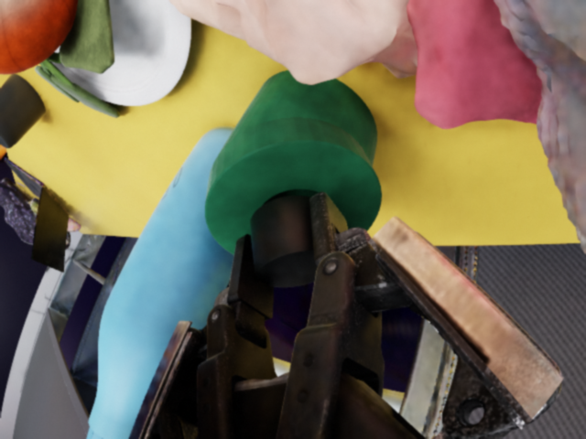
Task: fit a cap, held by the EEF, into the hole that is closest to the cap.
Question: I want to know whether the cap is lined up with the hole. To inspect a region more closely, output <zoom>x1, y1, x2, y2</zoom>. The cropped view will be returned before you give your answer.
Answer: <zoom>170, 120, 350, 300</zoom>
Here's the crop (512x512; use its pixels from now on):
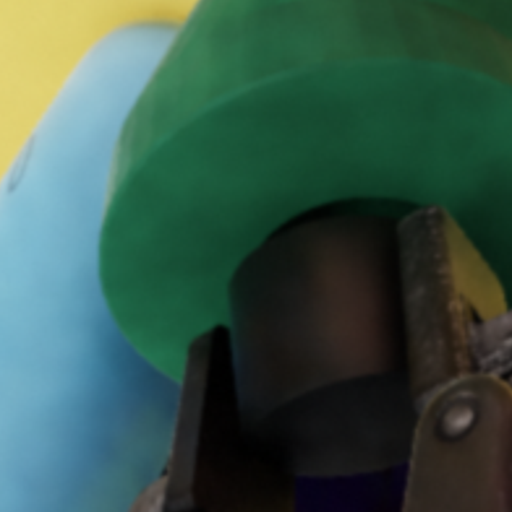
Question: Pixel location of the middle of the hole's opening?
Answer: (357, 278)
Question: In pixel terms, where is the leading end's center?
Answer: (336, 286)
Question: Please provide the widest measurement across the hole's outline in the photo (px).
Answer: 220
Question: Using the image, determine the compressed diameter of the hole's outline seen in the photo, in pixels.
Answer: 146
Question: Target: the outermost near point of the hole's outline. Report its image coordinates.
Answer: (346, 198)
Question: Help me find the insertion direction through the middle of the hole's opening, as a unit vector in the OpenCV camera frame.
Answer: [-0.12, -0.74, 0.66]
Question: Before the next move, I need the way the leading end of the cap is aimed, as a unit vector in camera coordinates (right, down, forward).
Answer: [-0.19, -0.81, 0.56]
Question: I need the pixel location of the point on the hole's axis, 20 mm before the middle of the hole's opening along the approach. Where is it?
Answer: (373, 370)
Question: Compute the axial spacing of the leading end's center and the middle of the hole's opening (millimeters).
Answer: 3.8
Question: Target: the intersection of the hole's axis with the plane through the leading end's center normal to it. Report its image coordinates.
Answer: (360, 294)
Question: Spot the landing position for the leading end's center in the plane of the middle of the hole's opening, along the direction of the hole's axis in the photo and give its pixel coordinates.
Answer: (334, 269)
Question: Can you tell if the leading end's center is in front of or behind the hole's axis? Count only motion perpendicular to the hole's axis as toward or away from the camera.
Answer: in front
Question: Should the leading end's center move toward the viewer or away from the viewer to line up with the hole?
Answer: away
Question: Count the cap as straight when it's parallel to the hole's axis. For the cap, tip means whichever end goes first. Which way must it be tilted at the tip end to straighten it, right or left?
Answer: right
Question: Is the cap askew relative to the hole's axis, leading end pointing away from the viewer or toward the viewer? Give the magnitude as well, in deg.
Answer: 8 deg toward
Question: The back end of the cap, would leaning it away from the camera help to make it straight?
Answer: No
